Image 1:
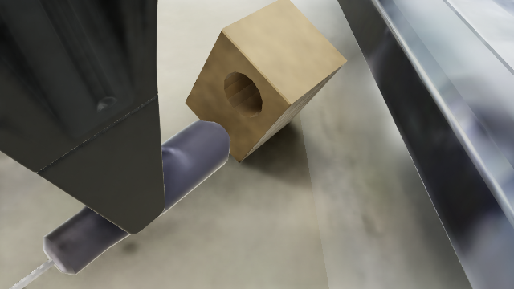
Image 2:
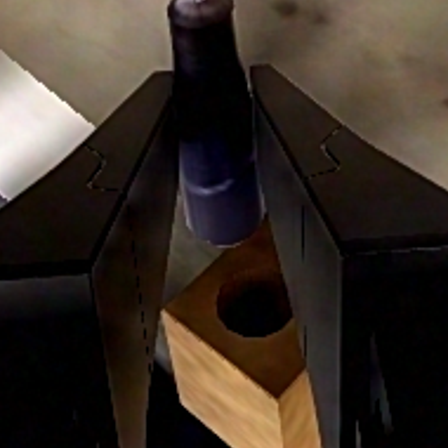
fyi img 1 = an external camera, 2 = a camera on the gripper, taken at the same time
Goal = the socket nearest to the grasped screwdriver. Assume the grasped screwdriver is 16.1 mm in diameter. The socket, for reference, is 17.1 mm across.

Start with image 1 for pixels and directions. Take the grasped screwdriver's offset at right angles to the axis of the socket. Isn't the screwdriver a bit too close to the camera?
Yes

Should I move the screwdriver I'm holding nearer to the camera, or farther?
I should move it farther.

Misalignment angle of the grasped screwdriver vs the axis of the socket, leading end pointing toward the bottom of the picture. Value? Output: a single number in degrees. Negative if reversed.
-1.0

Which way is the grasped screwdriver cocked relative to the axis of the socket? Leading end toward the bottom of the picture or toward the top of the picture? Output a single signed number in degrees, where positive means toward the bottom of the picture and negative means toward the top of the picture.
-1.0

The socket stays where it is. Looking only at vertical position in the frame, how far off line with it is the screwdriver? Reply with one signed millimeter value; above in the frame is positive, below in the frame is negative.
-6 mm

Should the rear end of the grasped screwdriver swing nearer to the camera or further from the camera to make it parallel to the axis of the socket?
nearer

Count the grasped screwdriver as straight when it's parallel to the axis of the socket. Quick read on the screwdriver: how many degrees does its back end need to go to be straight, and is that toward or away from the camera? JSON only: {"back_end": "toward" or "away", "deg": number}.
{"back_end": "toward", "deg": 1.7}
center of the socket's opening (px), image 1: x=242, y=95
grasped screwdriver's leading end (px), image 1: x=219, y=135
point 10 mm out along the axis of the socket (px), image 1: x=222, y=108
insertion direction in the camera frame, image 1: [0.63, -0.51, 0.59]
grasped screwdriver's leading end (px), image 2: x=227, y=229
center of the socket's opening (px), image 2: x=256, y=301
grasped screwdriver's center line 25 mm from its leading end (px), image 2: x=216, y=137
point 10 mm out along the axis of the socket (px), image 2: x=252, y=270
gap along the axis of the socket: 18 mm
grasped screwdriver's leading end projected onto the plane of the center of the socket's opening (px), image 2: x=234, y=284
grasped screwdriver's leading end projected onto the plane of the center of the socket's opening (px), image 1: x=255, y=109

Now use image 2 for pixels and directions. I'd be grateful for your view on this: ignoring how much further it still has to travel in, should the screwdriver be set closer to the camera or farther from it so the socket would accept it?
closer
